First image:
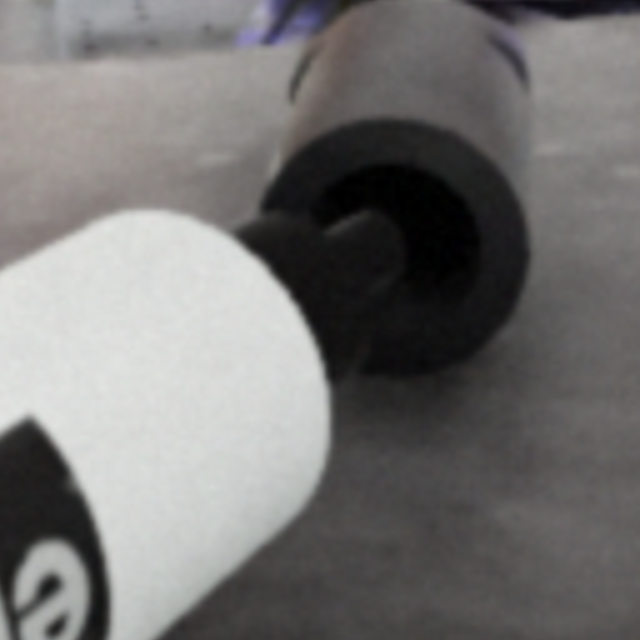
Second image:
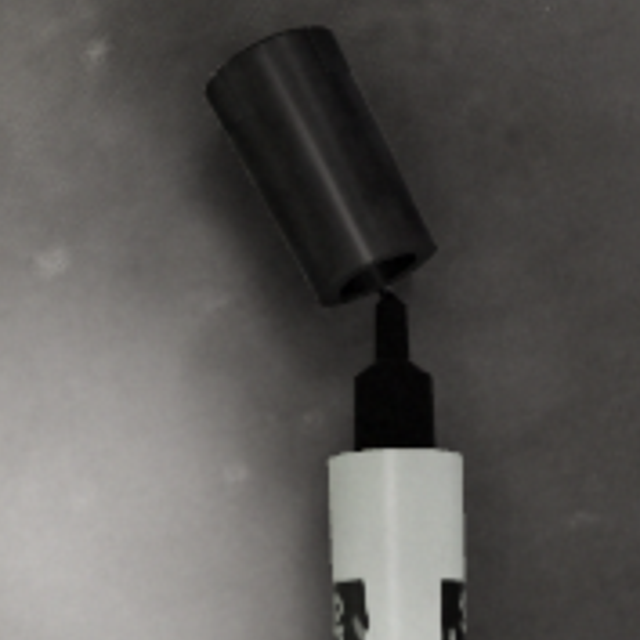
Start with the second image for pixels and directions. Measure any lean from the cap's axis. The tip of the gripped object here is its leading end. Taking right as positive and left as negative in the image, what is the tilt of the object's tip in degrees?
24°

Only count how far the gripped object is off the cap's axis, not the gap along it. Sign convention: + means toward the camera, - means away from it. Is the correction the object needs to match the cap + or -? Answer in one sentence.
The correction is -.

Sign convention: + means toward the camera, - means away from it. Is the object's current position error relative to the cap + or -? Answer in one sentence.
The error is +.
